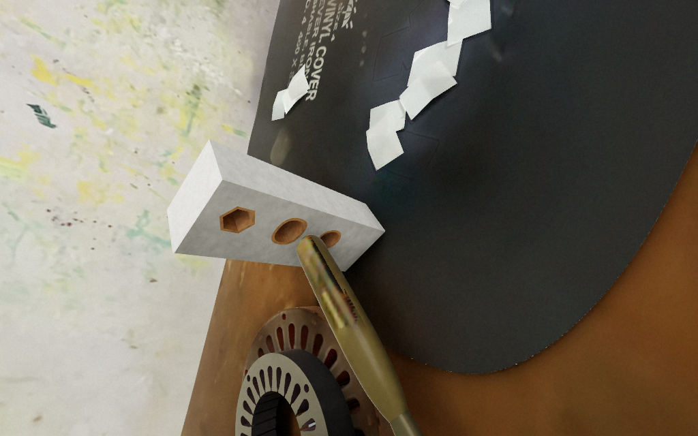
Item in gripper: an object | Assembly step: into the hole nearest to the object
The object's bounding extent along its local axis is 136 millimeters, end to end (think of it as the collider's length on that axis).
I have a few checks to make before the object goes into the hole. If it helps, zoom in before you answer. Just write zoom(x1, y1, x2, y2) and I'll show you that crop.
zoom(210, 180, 370, 340)
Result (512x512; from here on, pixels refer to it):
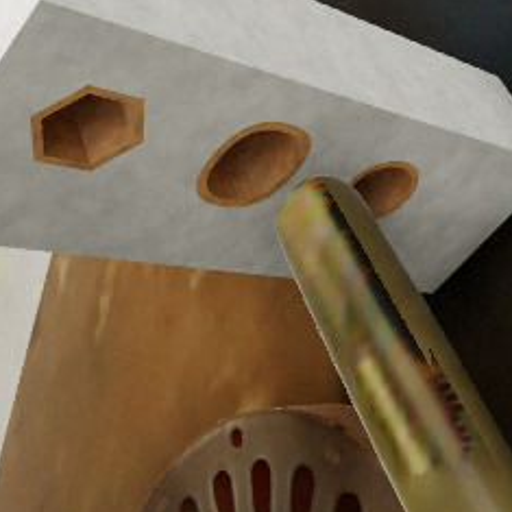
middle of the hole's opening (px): [254, 166]
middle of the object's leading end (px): [308, 196]
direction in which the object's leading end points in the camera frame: [-0.46, -0.69, 0.56]
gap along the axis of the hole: 0.007 m
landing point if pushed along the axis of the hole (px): [291, 162]
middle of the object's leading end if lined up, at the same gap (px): [270, 201]
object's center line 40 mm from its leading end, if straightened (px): [436, 455]
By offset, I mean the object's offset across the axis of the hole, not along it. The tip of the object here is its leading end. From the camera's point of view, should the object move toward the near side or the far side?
Toward the near side.
